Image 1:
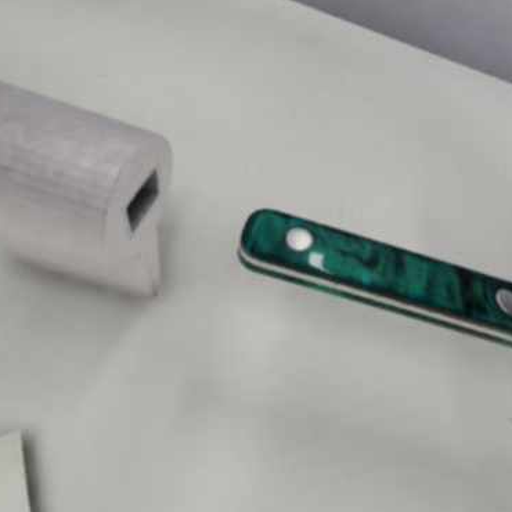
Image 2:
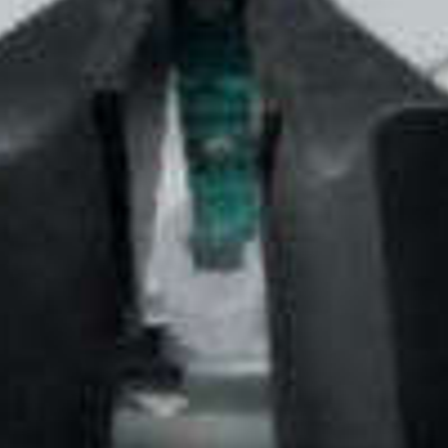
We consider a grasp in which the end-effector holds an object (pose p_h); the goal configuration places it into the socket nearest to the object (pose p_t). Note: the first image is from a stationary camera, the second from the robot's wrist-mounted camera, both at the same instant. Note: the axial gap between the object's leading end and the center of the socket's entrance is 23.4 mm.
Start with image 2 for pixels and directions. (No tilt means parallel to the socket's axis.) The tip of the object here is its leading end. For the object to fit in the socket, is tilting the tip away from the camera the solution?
No

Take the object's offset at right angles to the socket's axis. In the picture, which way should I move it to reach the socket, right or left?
left

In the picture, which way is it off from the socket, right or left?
right

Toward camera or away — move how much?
4 mm away from the camera.

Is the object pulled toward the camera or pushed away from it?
pulled
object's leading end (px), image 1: [241, 234]
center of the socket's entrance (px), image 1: [144, 200]
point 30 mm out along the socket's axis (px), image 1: [271, 241]
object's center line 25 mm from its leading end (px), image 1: [352, 267]
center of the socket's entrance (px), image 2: [214, 250]
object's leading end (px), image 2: [225, 230]
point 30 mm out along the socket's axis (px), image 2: [207, 204]
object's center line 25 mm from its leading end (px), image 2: [221, 189]
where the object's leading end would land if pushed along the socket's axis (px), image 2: [229, 264]
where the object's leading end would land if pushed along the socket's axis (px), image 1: [134, 199]
